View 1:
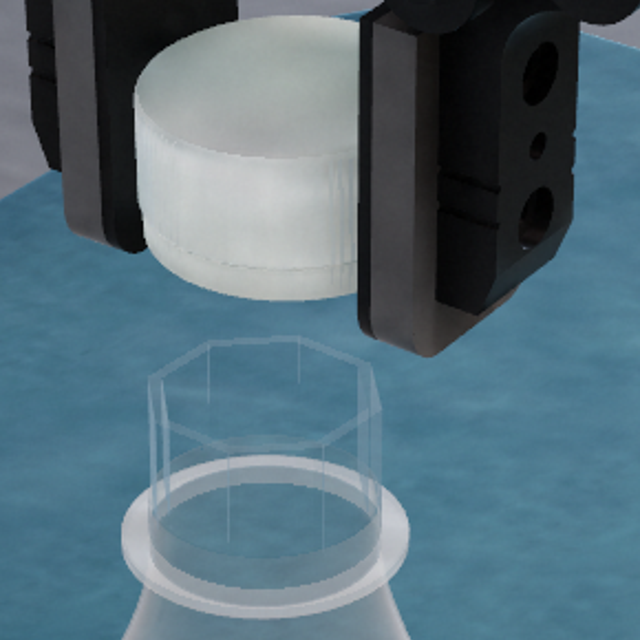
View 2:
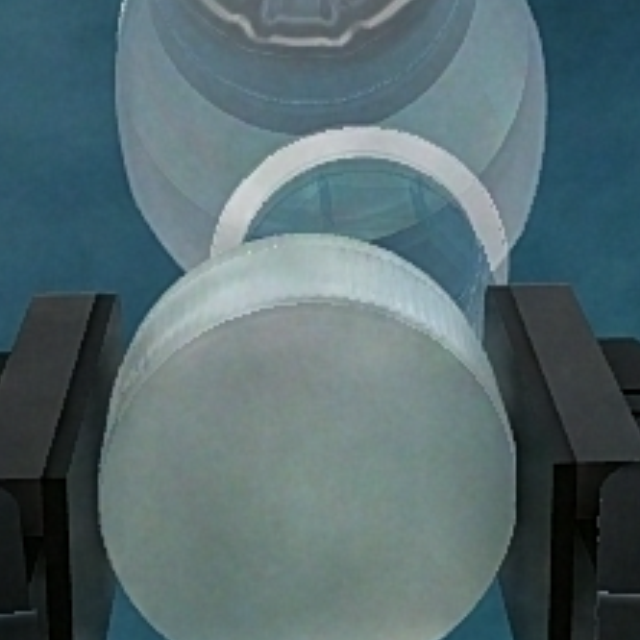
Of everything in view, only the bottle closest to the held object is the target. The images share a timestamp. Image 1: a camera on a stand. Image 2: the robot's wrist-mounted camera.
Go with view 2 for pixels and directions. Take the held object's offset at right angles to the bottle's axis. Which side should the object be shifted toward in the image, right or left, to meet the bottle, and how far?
Right, 6.4 mm
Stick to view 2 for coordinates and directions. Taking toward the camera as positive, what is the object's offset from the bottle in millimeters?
4.5 mm
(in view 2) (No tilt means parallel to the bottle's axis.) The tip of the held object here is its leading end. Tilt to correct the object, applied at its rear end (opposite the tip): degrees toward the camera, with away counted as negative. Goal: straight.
-2°
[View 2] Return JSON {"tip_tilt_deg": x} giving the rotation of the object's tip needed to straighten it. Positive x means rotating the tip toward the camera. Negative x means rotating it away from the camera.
{"tip_tilt_deg": 2}
